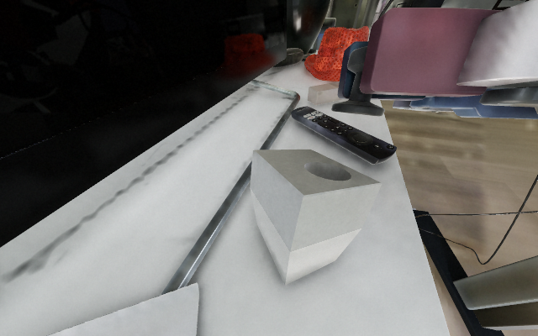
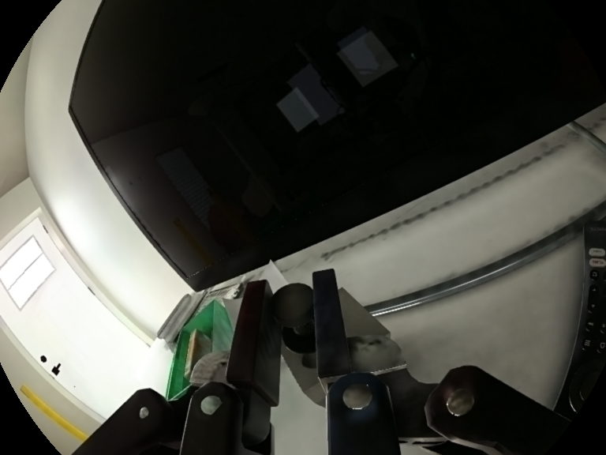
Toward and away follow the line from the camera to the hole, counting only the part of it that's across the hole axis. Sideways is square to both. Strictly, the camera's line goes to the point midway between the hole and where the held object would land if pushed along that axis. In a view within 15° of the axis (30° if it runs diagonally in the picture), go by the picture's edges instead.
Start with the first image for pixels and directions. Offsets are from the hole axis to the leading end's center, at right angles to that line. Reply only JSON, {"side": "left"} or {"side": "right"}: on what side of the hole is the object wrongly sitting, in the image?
{"side": "right"}

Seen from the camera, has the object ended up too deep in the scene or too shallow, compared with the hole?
Too deep

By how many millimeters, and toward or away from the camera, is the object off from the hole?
4.6 mm away from the camera.

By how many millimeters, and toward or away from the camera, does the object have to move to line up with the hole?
4.6 mm toward the camera.
